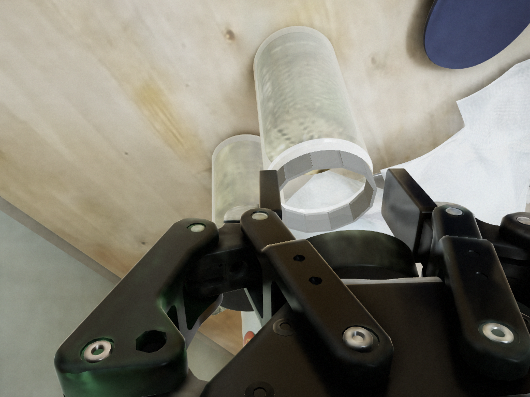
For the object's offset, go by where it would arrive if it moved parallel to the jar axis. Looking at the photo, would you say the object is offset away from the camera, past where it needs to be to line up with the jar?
No

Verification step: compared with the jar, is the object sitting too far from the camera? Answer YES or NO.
NO

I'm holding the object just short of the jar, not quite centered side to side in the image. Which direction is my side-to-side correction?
Leftward.

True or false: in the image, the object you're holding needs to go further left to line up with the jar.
True

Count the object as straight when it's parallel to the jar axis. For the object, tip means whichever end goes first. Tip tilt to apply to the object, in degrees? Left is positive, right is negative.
+3.6°

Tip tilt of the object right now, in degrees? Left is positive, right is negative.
-3.6°

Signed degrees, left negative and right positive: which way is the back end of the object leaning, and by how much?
-3.6°
